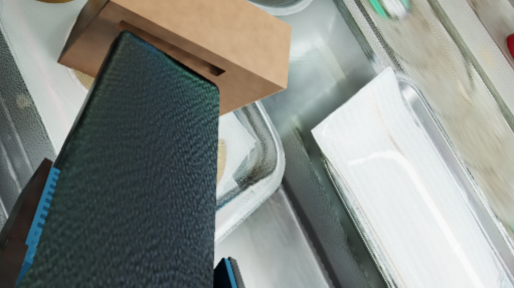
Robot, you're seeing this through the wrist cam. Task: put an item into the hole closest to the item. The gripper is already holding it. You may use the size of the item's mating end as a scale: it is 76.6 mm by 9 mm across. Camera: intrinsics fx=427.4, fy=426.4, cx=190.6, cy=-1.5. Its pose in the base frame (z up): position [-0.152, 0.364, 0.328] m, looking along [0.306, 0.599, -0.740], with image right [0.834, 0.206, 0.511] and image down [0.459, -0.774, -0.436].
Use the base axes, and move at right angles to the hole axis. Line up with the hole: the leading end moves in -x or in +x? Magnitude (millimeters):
0 mm
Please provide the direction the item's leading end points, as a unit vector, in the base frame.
[0.13, 0.91, -0.40]
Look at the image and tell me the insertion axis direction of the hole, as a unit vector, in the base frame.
[0.00, 1.00, 0.00]
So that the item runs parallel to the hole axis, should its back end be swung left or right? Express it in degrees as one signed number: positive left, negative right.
+1
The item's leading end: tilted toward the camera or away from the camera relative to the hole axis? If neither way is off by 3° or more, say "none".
Away
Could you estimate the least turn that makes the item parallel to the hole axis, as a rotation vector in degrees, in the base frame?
[24, 0, 8]
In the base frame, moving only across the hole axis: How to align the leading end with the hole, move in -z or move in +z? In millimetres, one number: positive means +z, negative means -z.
0
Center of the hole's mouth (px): [172, 49]
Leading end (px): [169, 61]
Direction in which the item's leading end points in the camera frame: [0.10, -0.47, 0.88]
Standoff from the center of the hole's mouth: 9 mm
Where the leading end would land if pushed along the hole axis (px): [172, 49]
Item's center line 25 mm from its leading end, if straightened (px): [159, 96]
